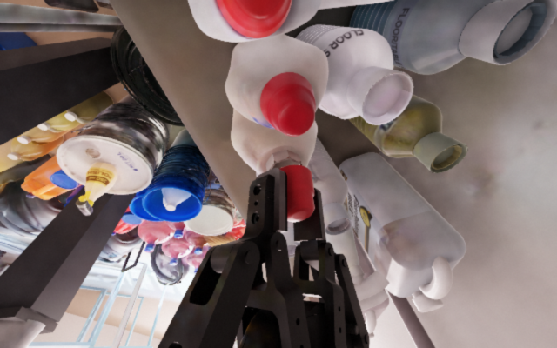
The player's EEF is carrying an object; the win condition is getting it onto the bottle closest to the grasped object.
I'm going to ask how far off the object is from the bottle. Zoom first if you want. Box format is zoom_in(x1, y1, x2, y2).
zoom_in(240, 150, 340, 250)
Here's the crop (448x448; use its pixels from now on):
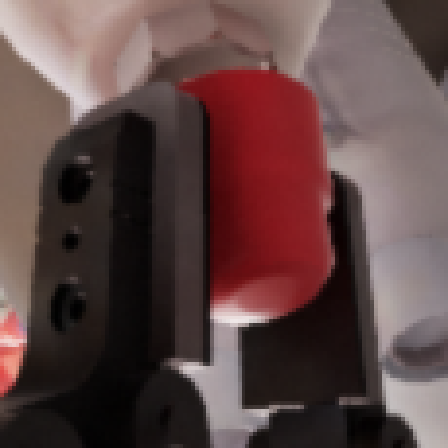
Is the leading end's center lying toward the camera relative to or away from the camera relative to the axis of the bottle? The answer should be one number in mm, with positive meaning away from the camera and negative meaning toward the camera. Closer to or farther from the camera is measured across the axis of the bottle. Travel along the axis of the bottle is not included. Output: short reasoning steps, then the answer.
Leading end at (215, 140), bottle at (204, 106)
Gap along the axis ≈ 9.1 mm
Pushed straight on, it lands at (205, 105)
Its miss has a component of 0.8 px toward the camera
Scale that way ≈ 4.44 px/mm
Offset = 0.8 / 4.44 = 0.2 mm
Final answer: -0.2
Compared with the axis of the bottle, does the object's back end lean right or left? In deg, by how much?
2° right
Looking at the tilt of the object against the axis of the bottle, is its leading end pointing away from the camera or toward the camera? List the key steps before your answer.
Leading end at (215, 140)
20 mm back along its center line: (250, 245)
If it were straight, that would be at (241, 233)
The difference has a component of 15.5 px away from the camera
At about 4.45 px/mm, that's 15.5 / 4.45 = 3.5 mm
Its back end leans asin(3.5 / 20) = 10° that way, so its leading end points toward the camera
Final answer: toward
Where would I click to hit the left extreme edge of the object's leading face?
(111, 173)
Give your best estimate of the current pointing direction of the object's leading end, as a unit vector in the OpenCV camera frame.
[-0.23, -0.74, 0.63]
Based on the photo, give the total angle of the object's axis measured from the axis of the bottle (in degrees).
10
